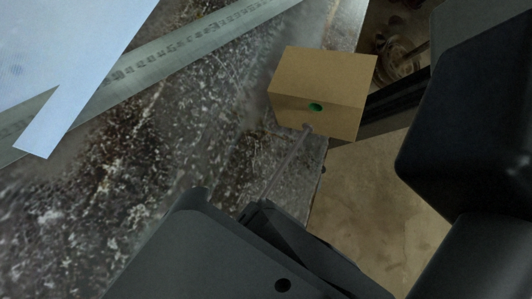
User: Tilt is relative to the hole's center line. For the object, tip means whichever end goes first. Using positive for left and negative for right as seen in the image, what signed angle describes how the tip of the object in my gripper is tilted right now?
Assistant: -12°
